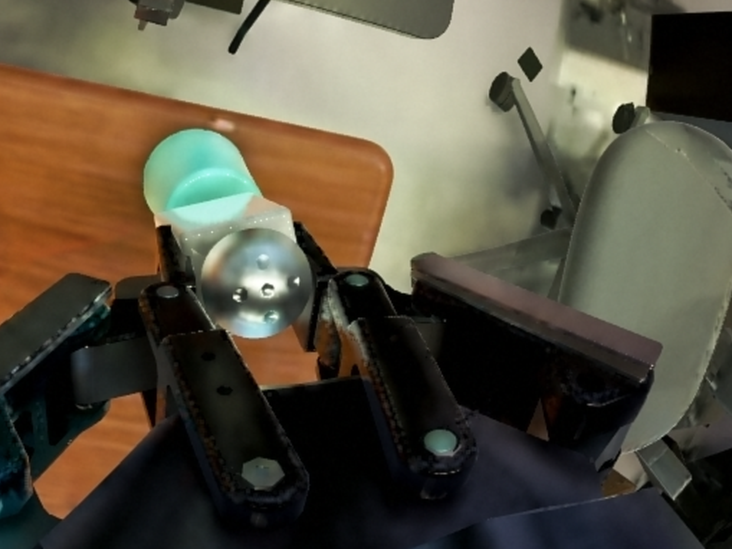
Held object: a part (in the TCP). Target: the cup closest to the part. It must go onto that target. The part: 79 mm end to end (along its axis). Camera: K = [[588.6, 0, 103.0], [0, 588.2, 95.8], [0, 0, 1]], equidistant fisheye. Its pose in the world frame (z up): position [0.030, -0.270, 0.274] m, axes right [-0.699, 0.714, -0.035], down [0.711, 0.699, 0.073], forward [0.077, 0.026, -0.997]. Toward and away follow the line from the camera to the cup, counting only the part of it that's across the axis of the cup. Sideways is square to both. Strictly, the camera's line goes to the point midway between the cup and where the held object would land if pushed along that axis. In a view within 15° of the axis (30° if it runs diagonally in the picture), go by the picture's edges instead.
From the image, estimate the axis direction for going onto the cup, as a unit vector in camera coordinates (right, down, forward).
[0.04, -0.07, 1.00]
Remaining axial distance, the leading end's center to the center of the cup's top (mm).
16 mm
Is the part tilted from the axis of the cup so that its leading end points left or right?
left
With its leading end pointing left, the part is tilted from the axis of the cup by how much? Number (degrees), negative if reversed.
+6
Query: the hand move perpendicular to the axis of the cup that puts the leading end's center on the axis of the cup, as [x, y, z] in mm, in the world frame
[-7.2, -2.3, 0.0]
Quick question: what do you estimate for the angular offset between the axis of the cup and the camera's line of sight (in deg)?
19°
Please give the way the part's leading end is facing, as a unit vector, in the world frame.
[0.16, 0.16, -0.97]
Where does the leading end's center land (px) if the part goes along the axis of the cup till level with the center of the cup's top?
(206, 237)
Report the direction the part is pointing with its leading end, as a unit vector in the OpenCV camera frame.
[0.03, 0.15, 0.99]
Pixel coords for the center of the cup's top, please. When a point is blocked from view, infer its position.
(216, 219)
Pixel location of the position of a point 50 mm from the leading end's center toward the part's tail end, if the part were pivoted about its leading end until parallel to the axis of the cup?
(239, 312)
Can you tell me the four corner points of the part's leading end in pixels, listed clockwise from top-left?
(152, 212), (251, 190), (270, 287), (172, 310)
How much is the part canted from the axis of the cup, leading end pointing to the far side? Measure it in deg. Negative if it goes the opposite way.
+12
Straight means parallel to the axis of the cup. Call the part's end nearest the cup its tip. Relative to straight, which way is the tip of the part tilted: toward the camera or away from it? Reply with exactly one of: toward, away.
away
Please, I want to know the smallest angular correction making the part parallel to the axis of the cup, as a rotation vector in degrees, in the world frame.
[-9, 9, 0]
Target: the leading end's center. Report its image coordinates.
(212, 251)
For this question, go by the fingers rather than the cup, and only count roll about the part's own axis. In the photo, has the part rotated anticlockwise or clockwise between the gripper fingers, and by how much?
It has rotated 11° anticlockwise between the fingers.
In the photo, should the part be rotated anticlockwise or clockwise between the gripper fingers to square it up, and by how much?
It should be rotated 11° clockwise between the fingers.
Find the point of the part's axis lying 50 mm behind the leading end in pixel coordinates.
(241, 272)
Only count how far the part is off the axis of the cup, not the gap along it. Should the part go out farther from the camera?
No
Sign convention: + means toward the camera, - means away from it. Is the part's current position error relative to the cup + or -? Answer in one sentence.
The error is -.
